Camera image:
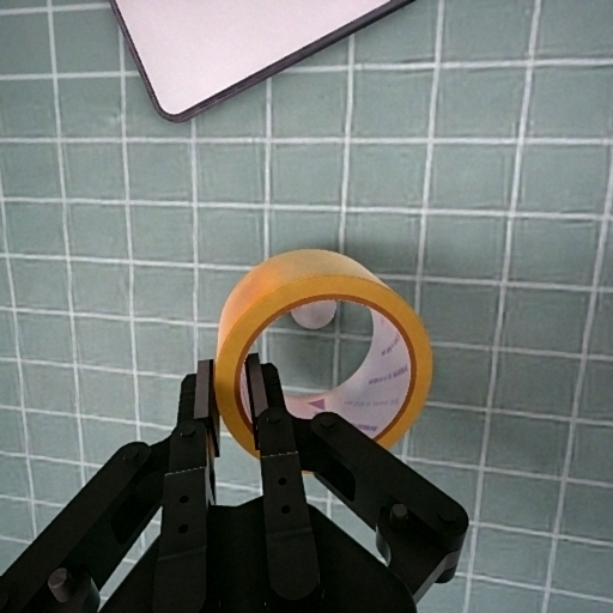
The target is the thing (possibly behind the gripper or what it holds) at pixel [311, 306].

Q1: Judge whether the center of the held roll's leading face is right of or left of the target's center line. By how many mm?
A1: right, 3 mm
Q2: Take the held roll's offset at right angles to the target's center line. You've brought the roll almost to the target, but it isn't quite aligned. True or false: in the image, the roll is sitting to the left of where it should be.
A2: False
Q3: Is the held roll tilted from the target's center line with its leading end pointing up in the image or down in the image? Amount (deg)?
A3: up, 8 degrees
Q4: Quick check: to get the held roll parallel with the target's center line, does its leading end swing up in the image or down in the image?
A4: down
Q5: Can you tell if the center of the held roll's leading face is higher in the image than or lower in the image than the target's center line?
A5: lower
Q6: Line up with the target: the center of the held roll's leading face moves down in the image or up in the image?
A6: up
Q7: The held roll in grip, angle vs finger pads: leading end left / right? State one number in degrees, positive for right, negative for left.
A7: 1
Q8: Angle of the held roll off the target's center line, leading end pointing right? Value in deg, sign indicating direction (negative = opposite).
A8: -19
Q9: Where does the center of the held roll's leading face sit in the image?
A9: (307, 335)
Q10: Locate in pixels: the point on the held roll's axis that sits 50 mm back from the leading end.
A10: (326, 378)
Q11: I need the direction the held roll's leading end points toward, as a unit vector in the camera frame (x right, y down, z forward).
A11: [-0.16, -0.31, 0.94]
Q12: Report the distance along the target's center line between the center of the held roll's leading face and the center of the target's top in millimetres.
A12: Unclear from nearly end-on: roughly 28 to 56 mm. A side view would settle it.
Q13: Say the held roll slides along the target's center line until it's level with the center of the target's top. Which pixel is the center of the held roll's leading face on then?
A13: (317, 322)
